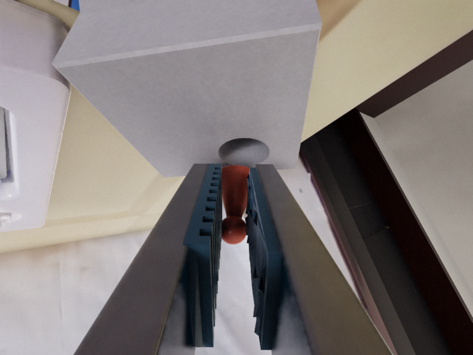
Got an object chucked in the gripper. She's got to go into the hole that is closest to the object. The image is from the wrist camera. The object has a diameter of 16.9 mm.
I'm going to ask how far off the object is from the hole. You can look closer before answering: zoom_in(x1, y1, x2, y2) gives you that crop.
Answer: zoom_in(140, 90, 310, 260)
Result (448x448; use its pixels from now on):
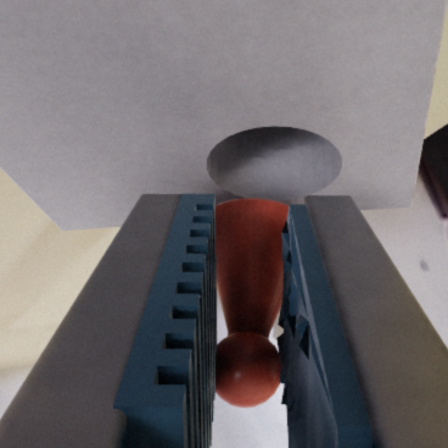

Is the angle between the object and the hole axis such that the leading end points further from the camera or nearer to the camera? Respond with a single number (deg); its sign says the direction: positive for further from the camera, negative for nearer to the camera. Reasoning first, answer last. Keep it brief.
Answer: If it were straight, the object would be seen about 63° from end-on
It's seen about 60° from end-on
Its rear end leans 63 - 60 = 3° nearer to the camera, so its leading end points further from the camera
Answer: 3

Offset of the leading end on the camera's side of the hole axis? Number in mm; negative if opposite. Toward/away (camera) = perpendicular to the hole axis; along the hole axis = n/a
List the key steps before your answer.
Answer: Leading end at (257, 226), hole at (274, 167)
Gap along the axis ≈ 4.5 mm
Pushed straight in, it lands at (257, 200)
Its miss has a component of 32.7 px further from the camera
Scale that way ≈ 3.57 px/mm
Offset = 32.7 / 3.57 = 9.2 mm
Answer: -9.2

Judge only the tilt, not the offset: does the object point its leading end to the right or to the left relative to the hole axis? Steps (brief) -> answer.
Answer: Leading end at (257, 226)
20 mm back along its center line: (246, 357)
If it were straight, that would be at (256, 360)
The difference has a component of 10.3 px to the left
At about 7.53 px/mm, that's 10.3 / 7.53 = 1.4 mm
Its rear end leans asin(1.4 / 20) = 4° that way, so its leading end points to the right
Answer: Right

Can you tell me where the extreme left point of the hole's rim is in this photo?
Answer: (206, 167)

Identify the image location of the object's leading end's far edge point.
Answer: (257, 253)

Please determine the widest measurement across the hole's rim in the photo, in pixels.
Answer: 136

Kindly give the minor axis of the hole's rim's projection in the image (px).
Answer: 74

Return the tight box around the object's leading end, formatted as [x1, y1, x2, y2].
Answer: [200, 195, 313, 253]

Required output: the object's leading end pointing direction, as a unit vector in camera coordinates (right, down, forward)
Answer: [0.07, -0.87, 0.49]

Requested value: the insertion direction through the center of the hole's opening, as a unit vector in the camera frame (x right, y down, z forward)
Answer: [0.00, -0.89, 0.45]

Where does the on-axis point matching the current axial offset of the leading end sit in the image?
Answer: (274, 195)
